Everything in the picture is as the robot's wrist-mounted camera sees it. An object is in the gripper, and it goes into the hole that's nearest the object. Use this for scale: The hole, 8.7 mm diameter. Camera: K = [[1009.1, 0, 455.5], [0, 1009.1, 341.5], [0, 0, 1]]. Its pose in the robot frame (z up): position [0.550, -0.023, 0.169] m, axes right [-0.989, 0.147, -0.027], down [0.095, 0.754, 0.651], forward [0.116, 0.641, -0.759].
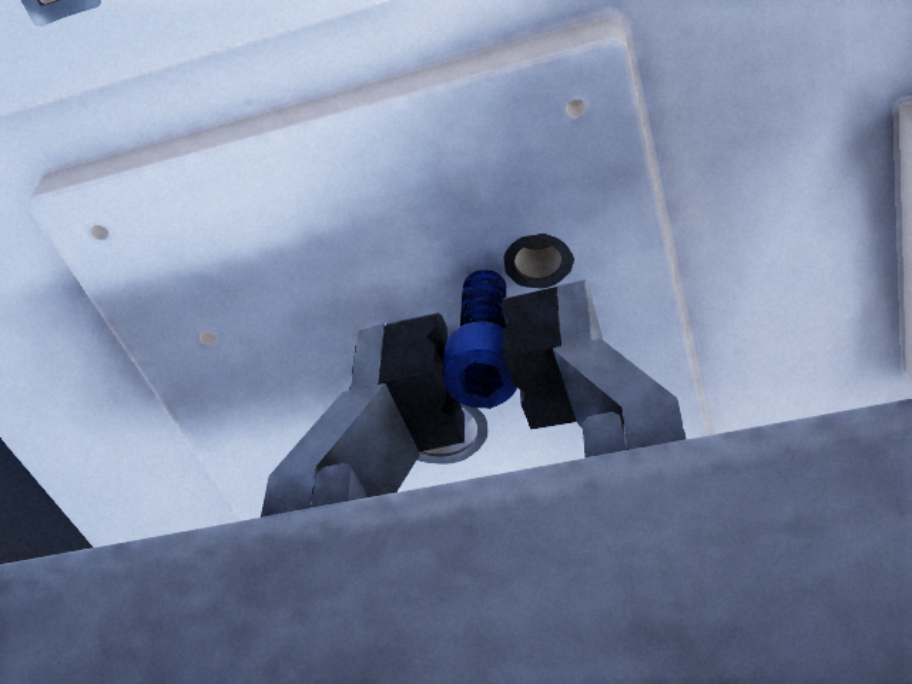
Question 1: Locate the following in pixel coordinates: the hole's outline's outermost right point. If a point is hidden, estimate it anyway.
(562,261)

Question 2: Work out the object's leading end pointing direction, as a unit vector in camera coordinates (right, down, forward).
[0.07, -0.60, 0.80]

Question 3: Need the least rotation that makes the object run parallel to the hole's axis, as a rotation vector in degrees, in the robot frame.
[-4, -2, 0]

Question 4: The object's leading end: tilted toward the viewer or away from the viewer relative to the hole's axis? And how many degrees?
4 deg away

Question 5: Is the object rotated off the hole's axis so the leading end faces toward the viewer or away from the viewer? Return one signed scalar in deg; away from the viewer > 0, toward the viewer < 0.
4

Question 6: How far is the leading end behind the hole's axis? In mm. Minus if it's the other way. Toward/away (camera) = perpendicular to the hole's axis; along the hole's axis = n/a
3.3

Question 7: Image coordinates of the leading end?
(484,286)

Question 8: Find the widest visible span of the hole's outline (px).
47

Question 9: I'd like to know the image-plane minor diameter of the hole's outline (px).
38

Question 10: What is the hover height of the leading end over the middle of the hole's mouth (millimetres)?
2.7

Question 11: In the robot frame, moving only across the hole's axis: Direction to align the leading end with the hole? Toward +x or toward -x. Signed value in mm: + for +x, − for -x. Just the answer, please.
-10.4

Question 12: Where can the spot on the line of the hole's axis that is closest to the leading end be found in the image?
(538,270)

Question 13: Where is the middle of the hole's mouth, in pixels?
(538,262)

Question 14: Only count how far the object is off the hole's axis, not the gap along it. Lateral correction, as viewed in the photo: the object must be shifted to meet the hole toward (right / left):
Right

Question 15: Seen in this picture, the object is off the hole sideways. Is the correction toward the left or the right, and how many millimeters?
Toward the right, 10.2 mm

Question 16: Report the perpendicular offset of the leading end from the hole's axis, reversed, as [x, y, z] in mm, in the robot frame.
[-10.4, -2.4, 0.0]

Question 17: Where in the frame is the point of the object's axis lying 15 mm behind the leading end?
(480,333)

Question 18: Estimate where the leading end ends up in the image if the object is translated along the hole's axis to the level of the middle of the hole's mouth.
(484,277)

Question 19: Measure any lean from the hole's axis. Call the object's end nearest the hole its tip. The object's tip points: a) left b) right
b
